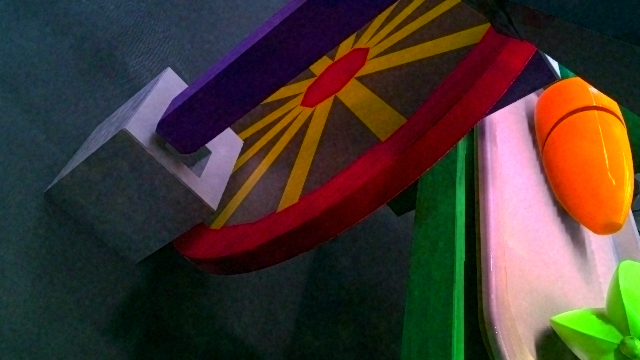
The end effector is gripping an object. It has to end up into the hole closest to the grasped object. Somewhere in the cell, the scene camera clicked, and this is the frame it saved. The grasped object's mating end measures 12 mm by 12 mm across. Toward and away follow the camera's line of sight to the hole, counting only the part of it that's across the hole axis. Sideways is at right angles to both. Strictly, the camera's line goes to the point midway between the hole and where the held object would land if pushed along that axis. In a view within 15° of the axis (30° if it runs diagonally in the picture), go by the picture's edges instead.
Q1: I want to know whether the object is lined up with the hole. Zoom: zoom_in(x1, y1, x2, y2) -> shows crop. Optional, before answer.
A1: zoom_in(60, 10, 280, 230)
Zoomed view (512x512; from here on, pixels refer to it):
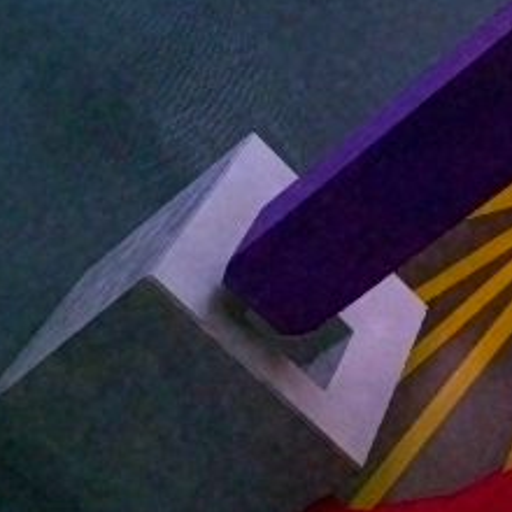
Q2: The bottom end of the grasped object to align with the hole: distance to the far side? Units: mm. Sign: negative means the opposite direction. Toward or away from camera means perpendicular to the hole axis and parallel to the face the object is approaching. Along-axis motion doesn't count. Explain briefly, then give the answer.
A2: Leading end at (263, 288), hole at (301, 323)
Gap along the axis ≈ 2.9 mm
Pushed straight in, it lands at (247, 300)
Its miss has a component of 28.3 px to the near side
Scale that way ≈ 5.04 px/mm
Offset = 28.3 / 5.04 = 5.6 mm
Answer: 5.6
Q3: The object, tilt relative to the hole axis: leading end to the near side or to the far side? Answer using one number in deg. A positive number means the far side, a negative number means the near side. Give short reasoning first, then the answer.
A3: Leading end at (263, 288)
30 mm back along its center line: (443, 145)
If it were straight, that would be at (450, 146)
The difference has a component of 4.6 px to the near side
At about 4.25 px/mm, that's 4.6 / 4.25 = 1.1 mm
Its rear end leans asin(1.1 / 30) = 2° that way, so its leading end points to the far side
Answer: 2
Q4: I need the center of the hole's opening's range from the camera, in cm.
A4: 17.1 cm
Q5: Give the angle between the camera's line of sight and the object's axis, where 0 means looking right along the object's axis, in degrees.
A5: 52°
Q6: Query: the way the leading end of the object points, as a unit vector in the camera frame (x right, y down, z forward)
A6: [-0.75, 0.46, 0.48]
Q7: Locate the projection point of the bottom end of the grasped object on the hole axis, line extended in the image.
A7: (317, 312)
